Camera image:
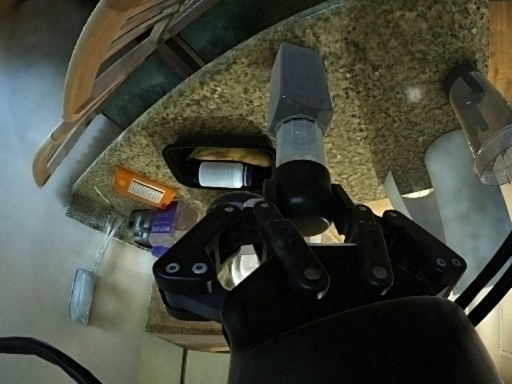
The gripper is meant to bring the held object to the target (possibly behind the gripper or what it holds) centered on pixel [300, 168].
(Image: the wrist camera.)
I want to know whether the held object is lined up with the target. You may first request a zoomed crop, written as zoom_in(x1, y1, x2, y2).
zoom_in(230, 120, 350, 240)
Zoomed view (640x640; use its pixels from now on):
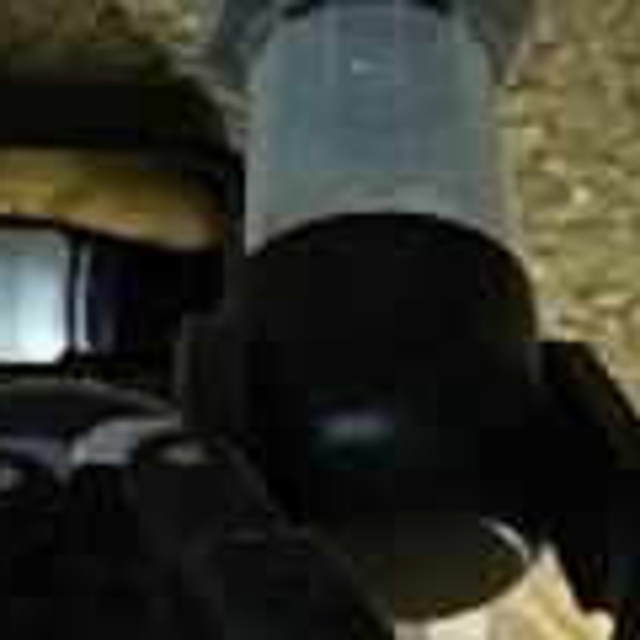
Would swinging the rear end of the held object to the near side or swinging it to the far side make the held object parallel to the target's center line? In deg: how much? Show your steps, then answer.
If it were straight, the held object would be seen about 57° from end-on
It's seen about 54° from end-on
Its rear end leans 57 - 54 = 3° to the near side, so its leading end points to the far side
Final answer: 3° to the far side
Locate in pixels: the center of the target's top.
[378, 259]
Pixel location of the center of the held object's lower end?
[378, 315]
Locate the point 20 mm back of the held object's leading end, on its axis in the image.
[381, 433]
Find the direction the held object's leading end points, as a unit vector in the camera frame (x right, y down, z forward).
[0.08, -0.84, 0.54]
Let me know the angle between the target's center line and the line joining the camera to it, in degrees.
55
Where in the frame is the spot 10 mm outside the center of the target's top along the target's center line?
[379, 315]
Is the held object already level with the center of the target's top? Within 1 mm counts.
no
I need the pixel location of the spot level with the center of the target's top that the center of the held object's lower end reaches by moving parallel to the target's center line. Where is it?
[377, 258]
